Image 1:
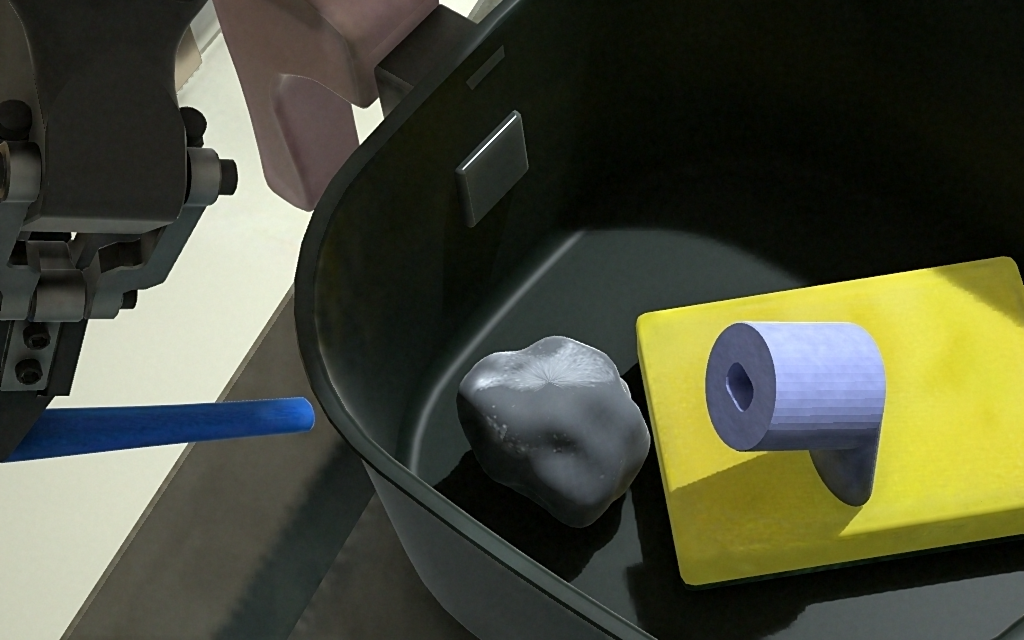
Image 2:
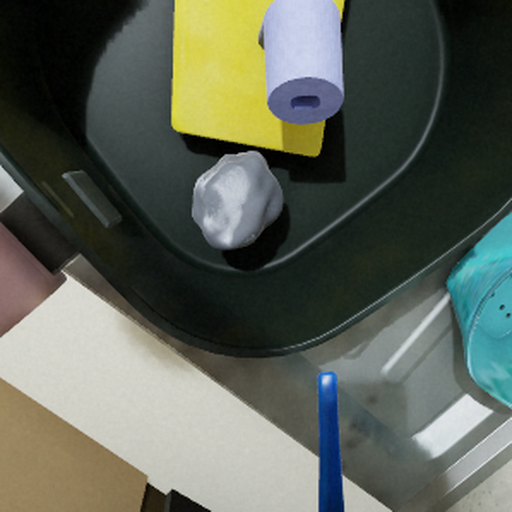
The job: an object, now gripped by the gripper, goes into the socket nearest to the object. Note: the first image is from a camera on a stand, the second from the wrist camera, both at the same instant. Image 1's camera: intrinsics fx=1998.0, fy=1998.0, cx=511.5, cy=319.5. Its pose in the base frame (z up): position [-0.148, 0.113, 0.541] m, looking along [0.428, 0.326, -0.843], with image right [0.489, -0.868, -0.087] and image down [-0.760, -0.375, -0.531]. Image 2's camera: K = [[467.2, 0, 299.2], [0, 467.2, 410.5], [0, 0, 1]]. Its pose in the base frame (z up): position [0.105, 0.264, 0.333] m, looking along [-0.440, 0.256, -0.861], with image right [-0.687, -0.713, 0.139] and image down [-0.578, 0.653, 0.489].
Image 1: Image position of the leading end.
(311, 413)
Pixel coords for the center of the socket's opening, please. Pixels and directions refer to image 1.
(739, 386)
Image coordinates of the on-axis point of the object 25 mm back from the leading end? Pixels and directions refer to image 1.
(207, 421)
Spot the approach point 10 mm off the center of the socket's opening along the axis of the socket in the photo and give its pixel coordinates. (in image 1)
(707, 386)
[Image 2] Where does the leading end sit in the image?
(326, 371)
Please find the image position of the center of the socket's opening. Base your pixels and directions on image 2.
(305, 102)
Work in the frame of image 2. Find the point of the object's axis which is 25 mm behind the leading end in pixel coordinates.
(328, 425)
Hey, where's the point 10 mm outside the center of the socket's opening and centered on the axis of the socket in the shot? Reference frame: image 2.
(306, 125)
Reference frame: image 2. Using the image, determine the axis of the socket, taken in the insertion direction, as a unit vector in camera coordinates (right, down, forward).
[-0.05, -1.00, -0.03]
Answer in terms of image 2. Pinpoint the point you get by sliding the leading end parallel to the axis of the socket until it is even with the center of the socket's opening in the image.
(315, 106)
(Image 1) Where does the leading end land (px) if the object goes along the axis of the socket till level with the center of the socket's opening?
(740, 407)
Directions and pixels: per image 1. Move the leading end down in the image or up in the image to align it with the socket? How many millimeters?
5.5 mm up
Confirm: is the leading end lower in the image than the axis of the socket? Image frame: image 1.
yes
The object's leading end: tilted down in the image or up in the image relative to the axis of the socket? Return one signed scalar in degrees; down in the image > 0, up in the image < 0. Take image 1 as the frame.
-3
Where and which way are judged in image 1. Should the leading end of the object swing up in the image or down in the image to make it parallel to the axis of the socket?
down
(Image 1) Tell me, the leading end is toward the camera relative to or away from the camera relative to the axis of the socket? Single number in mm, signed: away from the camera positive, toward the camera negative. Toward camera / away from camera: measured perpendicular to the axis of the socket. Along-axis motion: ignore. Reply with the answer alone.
-0.4
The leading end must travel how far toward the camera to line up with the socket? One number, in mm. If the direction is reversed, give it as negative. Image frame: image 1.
-0.4
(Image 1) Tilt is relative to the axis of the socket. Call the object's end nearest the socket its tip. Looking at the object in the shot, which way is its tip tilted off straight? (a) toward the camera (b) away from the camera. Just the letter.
a
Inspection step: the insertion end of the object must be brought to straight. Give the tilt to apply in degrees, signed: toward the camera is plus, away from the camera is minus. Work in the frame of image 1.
-4°
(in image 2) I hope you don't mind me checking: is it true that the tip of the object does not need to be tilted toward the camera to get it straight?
Yes
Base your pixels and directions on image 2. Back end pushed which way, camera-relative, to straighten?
Toward the camera.
